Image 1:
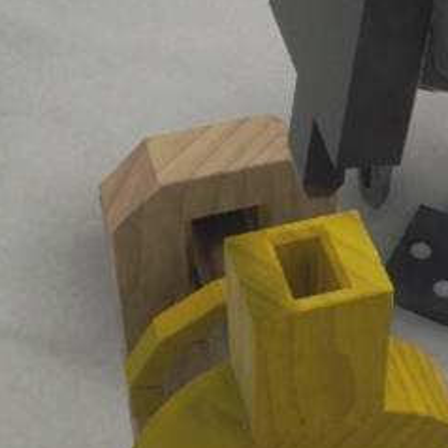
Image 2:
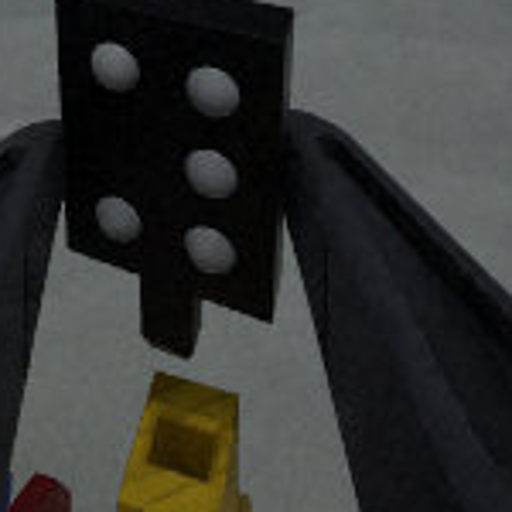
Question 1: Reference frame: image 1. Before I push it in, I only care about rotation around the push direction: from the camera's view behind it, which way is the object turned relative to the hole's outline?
Clockwise

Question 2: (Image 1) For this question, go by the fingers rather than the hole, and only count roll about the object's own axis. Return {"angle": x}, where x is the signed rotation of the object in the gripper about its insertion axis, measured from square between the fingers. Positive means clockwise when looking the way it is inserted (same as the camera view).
{"angle": 21}

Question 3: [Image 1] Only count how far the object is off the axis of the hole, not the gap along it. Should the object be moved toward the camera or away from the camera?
away from the camera

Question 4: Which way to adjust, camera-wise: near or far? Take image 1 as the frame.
Far.

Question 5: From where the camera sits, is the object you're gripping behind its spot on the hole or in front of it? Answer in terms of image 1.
In front

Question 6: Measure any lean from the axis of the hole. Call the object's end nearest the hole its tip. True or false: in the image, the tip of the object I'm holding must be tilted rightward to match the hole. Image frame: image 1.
True

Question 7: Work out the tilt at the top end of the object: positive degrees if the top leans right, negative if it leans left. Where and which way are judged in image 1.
+6°

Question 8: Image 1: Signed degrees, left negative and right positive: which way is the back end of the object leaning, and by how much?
+6°

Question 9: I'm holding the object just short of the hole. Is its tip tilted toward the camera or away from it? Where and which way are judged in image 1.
Toward the camera.
